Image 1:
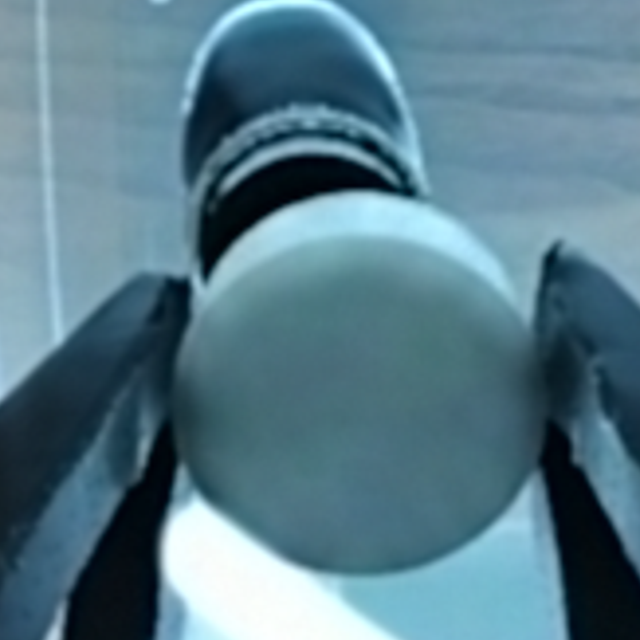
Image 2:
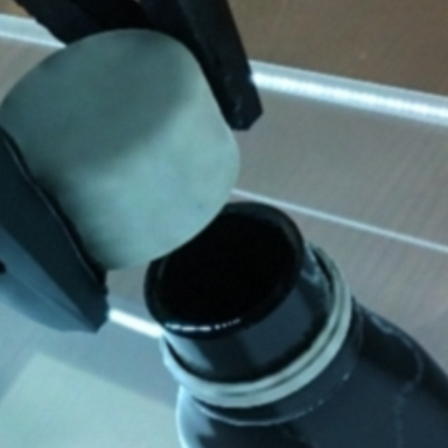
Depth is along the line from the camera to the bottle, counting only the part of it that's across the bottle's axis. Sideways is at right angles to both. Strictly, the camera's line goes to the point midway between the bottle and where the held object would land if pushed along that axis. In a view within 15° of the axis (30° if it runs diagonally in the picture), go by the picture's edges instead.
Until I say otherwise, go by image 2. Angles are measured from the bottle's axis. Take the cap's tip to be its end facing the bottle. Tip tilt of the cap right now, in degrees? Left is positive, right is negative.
+4.1°
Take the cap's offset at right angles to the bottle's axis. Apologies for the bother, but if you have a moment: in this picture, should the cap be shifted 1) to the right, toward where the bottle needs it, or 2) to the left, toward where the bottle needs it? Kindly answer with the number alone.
1
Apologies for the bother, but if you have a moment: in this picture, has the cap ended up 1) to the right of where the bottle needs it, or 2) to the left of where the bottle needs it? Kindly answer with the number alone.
2
